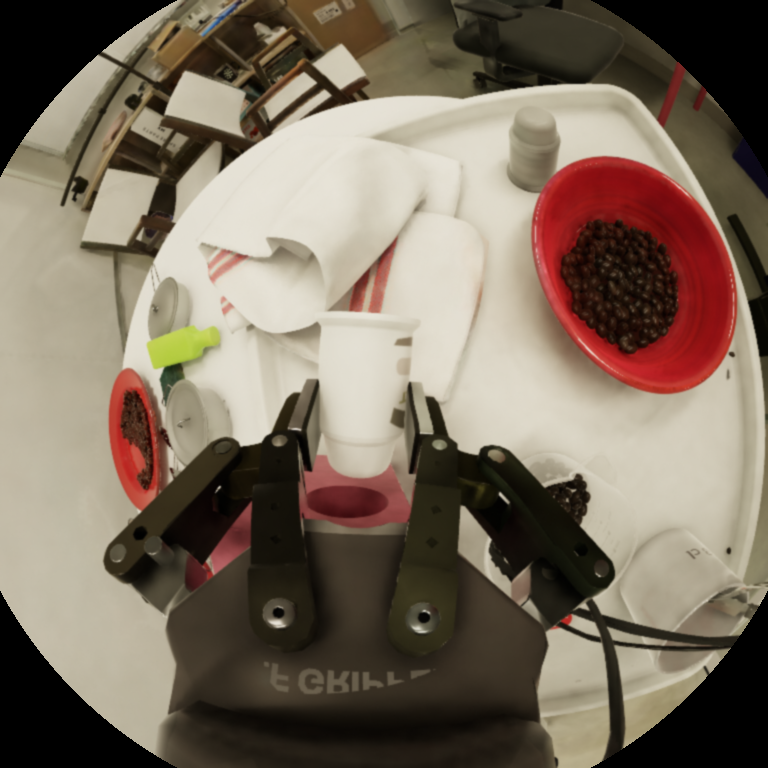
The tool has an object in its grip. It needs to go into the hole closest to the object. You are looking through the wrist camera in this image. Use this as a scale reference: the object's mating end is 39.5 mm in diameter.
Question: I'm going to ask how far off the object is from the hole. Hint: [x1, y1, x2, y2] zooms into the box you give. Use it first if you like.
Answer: [240, 230, 610, 600]
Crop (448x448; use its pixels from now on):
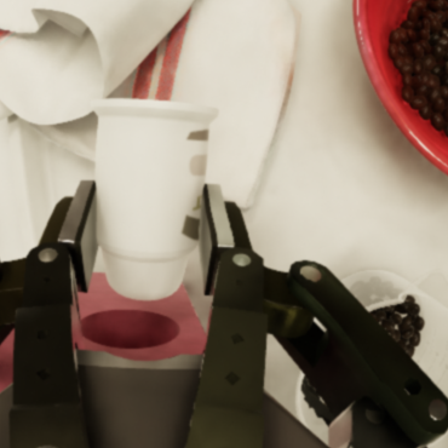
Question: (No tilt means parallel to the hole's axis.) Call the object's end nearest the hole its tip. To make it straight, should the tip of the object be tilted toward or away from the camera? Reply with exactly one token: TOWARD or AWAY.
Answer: TOWARD
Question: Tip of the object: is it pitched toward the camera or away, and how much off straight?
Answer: Away, 8°
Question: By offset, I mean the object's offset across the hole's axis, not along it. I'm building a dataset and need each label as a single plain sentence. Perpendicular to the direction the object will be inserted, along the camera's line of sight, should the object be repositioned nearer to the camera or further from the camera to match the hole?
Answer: It should be repositioned further from the camera.
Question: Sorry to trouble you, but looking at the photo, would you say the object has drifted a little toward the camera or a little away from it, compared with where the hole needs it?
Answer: toward
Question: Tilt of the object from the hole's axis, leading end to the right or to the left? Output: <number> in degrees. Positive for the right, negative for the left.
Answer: -1
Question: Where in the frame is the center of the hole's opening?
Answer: [128, 326]
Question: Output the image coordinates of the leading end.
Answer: [143, 289]
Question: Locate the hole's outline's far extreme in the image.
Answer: [129, 309]
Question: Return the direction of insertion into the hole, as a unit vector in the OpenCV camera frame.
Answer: [-0.04, 1.00, 0.01]
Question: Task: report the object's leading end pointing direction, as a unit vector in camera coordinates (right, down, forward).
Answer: [-0.07, 0.99, 0.15]
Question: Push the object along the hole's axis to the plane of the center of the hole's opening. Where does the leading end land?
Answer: [142, 330]
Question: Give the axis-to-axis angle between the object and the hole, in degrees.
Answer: 8°
